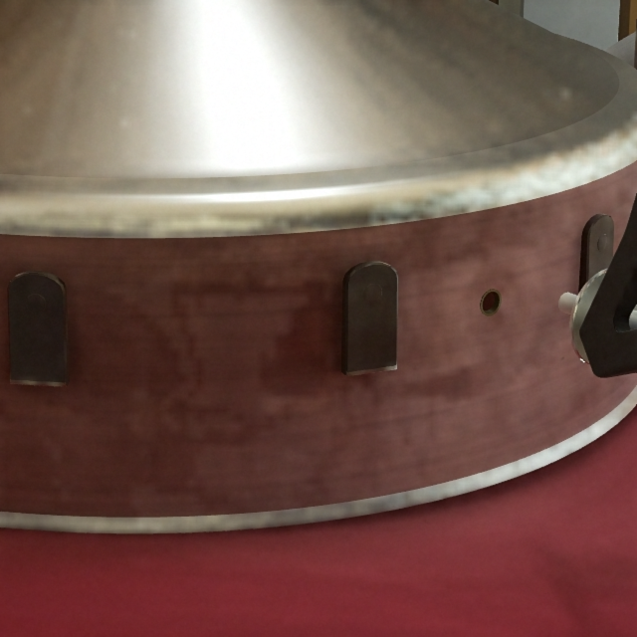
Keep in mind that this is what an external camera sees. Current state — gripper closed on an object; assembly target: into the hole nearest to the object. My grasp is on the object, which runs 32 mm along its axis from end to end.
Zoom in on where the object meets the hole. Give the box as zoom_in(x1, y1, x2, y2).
zoom_in(417, 150, 637, 370)
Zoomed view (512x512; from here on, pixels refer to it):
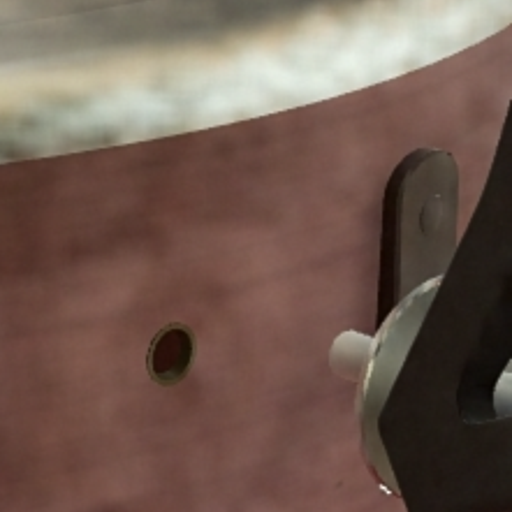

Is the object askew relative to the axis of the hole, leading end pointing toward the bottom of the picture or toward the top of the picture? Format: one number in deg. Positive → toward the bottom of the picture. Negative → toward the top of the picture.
0

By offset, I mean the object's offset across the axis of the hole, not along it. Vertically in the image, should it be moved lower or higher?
Lower

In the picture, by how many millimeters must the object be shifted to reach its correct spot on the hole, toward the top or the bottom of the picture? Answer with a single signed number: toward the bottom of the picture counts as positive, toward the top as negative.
+7.3 mm
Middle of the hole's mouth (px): [172, 354]
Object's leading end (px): [345, 353]
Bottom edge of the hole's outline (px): [163, 379]
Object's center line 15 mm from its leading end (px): [437, 385]
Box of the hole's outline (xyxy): [153, 329, 191, 379]
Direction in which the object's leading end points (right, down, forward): [-0.60, -0.25, 0.76]
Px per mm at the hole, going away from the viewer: 5.7
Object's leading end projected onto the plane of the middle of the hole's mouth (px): [185, 295]
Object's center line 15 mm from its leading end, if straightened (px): [437, 387]
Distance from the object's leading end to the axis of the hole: 7.5 mm
